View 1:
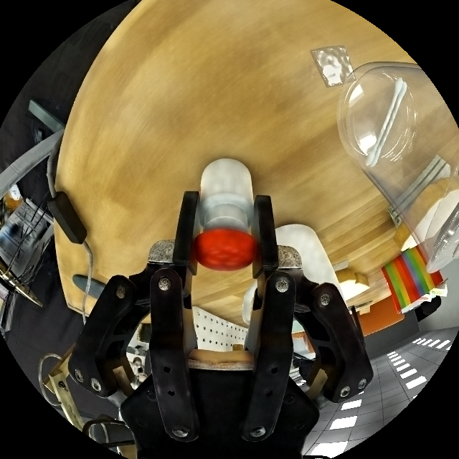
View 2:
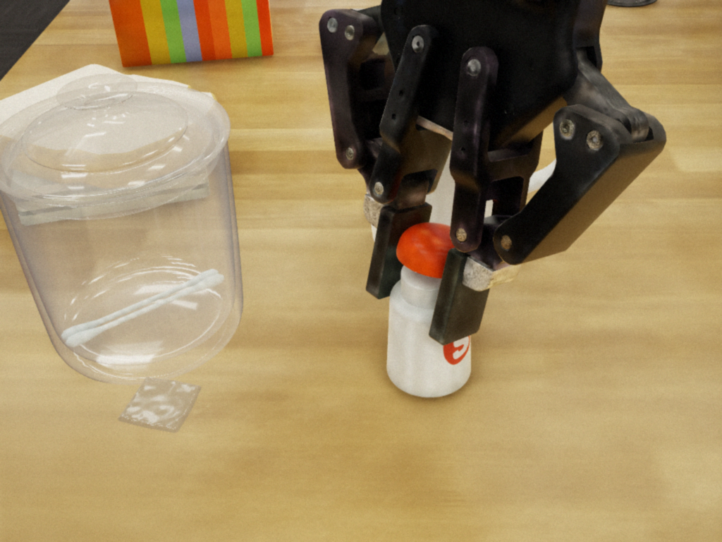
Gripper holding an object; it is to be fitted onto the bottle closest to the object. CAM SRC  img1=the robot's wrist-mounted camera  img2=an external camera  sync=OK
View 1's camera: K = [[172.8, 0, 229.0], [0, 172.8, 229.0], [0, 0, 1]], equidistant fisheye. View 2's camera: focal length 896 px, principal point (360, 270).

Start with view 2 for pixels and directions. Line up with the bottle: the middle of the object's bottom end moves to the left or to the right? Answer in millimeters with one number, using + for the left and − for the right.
1.7
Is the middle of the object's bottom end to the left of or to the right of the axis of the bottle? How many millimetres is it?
1.7 mm right
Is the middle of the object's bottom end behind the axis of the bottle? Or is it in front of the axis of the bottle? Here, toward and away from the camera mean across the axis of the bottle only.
Behind
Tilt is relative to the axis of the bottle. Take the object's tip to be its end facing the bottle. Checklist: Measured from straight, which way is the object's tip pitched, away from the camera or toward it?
The tip is pitched 9° toward the camera.
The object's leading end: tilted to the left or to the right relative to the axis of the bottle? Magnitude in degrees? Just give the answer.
10° left
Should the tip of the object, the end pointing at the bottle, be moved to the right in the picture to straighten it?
Yes
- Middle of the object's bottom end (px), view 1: (225, 243)
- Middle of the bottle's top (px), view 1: (225, 234)
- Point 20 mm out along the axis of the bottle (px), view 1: (225, 270)
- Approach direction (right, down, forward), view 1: [-0.01, -0.73, 0.68]
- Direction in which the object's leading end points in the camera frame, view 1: [0.02, -0.87, 0.49]
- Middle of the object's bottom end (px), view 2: (434, 260)
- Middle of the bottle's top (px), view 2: (429, 271)
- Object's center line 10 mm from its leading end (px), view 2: (439, 236)
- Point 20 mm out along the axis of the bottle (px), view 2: (430, 227)
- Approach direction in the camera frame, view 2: [0.04, 0.80, 0.60]
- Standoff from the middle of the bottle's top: 4.0 mm
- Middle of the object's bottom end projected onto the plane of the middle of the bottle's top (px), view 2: (434, 268)
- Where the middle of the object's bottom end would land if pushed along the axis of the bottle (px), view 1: (225, 237)
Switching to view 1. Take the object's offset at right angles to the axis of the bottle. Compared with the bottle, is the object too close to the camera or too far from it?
Too far
